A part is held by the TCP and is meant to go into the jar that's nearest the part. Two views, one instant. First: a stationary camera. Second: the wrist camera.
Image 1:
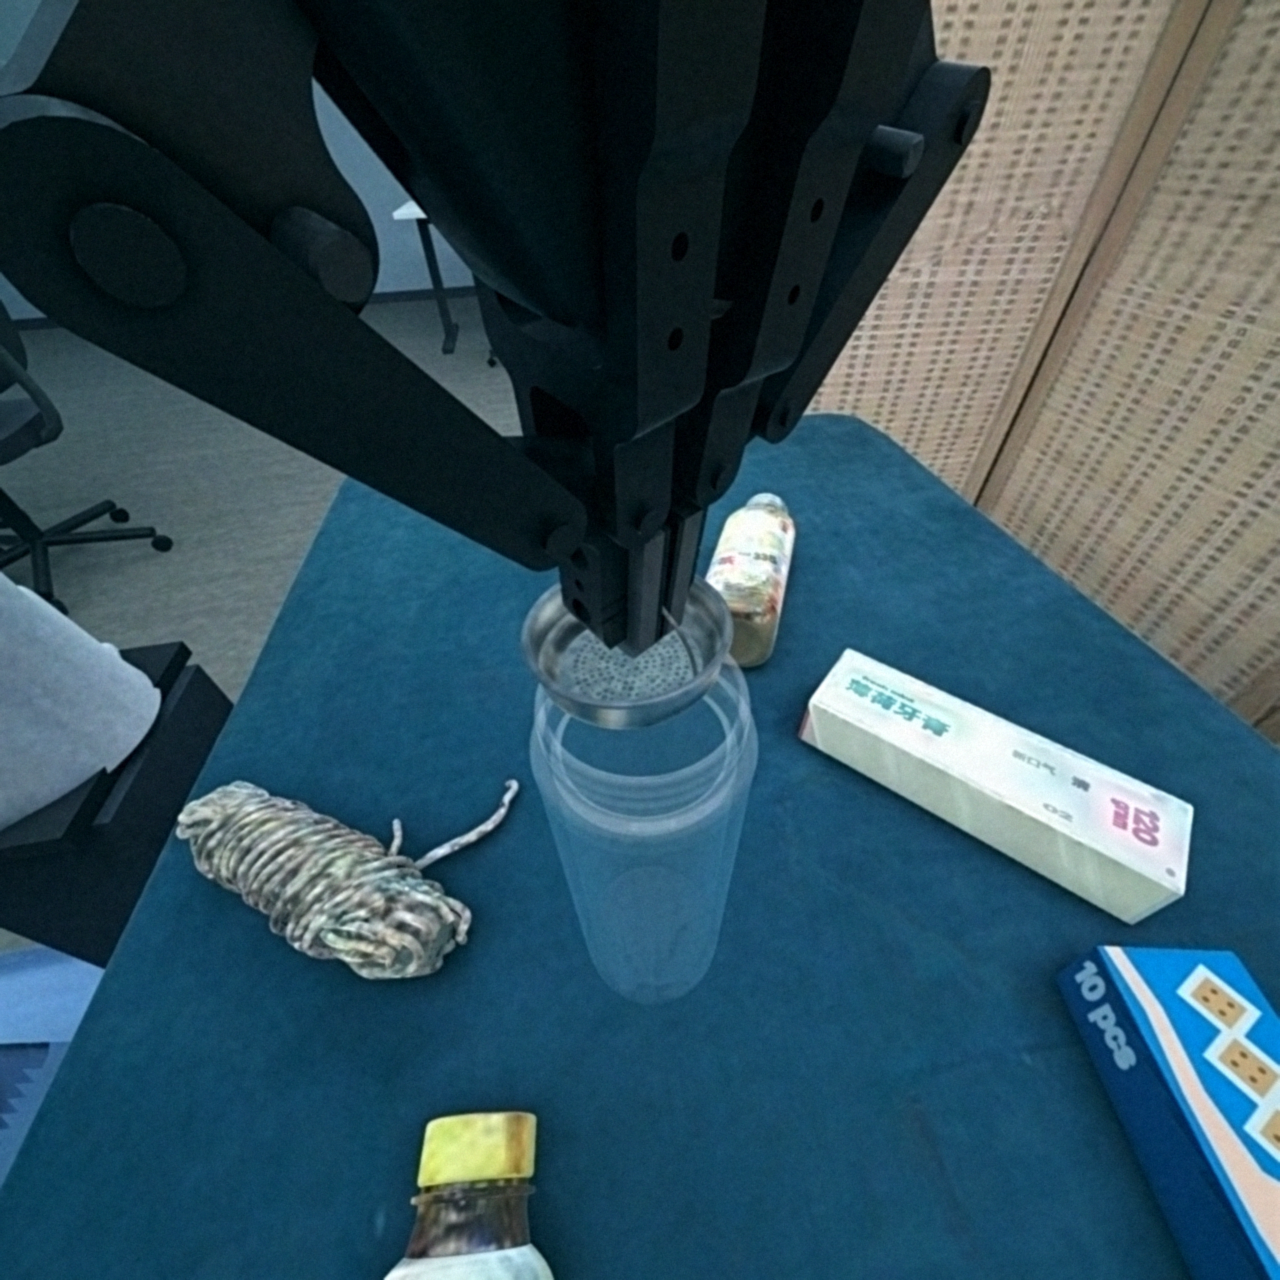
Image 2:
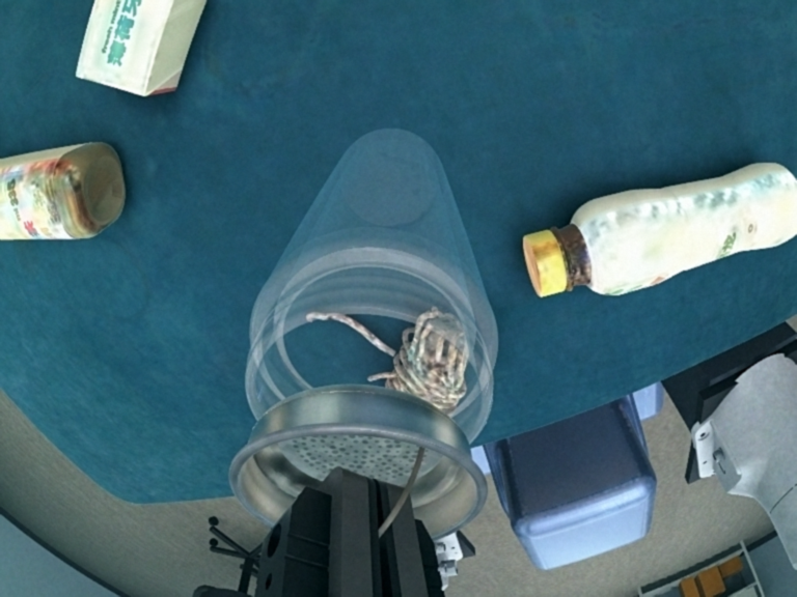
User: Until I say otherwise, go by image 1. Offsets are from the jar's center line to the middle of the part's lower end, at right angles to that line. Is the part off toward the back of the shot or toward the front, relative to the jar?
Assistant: Toward the back
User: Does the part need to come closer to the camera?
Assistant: Yes.
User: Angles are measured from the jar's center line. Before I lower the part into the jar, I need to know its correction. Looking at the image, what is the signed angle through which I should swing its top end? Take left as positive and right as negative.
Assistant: -2.1°
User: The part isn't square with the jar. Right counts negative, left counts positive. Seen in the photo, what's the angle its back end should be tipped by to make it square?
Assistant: -2.1°
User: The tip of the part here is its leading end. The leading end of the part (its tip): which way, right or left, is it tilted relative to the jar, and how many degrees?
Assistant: Right, 2.1°
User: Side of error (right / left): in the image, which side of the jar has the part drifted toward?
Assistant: Left
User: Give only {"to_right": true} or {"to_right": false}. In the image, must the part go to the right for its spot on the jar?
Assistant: {"to_right": true}
